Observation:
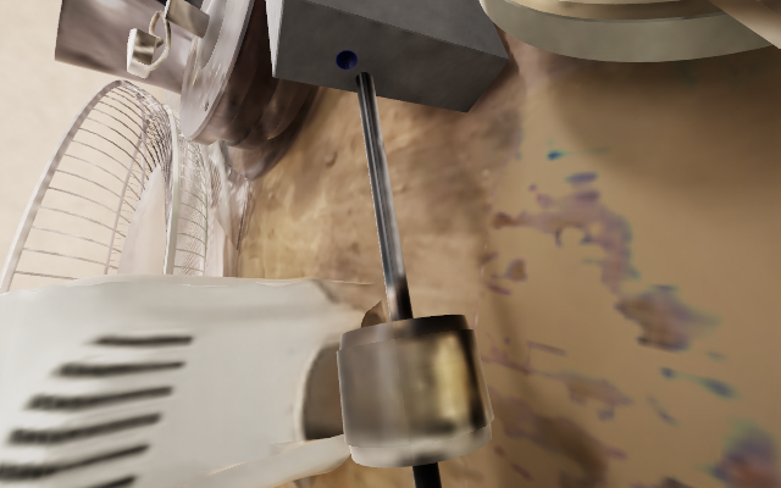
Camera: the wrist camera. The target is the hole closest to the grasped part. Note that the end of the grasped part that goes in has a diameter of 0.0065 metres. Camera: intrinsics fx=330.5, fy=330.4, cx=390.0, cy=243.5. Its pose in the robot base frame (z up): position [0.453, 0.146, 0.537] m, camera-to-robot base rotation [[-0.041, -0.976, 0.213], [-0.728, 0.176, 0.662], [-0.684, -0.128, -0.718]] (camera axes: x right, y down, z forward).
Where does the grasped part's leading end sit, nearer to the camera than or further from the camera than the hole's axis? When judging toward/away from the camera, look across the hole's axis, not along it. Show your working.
Leading end at (363, 77), hole at (346, 60)
Gap along the axis ≈ 5.4 mm
Pushed straight in, it lands at (361, 67)
Its miss has a component of 9.9 px further from the camera
Scale that way ≈ 2.34 px/mm
Offset = 9.9 / 2.34 = 4.2 mm
Answer: Further
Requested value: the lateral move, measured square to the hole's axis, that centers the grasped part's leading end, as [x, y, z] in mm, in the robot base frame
[-0.2, 1.0, 6.3]
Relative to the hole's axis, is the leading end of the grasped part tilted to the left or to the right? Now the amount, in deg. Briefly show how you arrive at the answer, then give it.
Leading end at (363, 77)
50 mm back along its center line: (382, 196)
If it were straight, that would be at (390, 193)
The difference has a component of 8.2 px to the left
At about 3.12 px/mm, that's 8.2 / 3.12 = 2.6 mm
Its back end leans asin(2.6 / 50) = 3° that way, so its leading end points to the right
Answer: 3° right
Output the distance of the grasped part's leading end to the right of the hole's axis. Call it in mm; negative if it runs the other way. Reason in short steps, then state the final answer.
Leading end at (363, 77), hole at (346, 60)
Gap along the axis ≈ 5.4 mm
Pushed straight in, it lands at (361, 67)
Its miss has a component of 13.0 px to the right
Scale that way ≈ 2.69 px/mm
Offset = 13.0 / 2.69 = 4.8 mm
Answer: 4.8
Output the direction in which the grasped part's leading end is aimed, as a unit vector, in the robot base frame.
[0.99, 0.16, -0.02]
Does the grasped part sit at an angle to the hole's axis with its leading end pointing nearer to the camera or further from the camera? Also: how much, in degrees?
1° nearer
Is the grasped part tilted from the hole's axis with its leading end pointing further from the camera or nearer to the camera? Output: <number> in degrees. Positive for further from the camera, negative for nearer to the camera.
-1
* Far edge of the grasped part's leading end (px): (365, 84)
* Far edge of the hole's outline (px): (348, 68)
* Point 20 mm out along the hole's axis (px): (355, 101)
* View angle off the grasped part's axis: 44°
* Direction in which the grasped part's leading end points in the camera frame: [-0.15, -0.93, 0.33]
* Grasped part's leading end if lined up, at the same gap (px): (348, 70)
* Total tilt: 3°
